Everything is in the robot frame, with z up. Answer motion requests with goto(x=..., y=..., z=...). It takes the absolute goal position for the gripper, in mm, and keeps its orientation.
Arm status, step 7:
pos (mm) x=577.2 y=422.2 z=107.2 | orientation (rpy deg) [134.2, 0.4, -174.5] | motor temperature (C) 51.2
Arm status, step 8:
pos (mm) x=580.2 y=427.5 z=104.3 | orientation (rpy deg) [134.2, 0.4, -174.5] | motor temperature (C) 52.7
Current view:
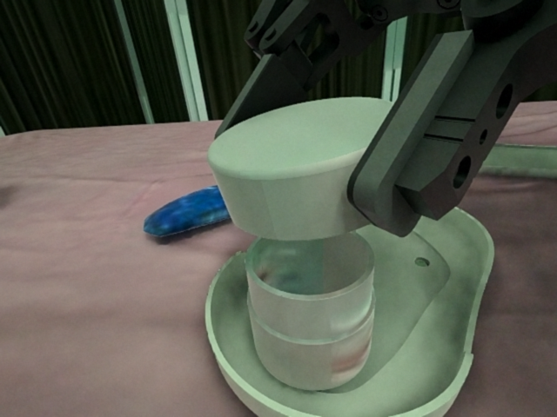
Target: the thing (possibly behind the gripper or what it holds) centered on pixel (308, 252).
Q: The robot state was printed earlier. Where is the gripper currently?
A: x=580.2 y=427.5 z=104.3
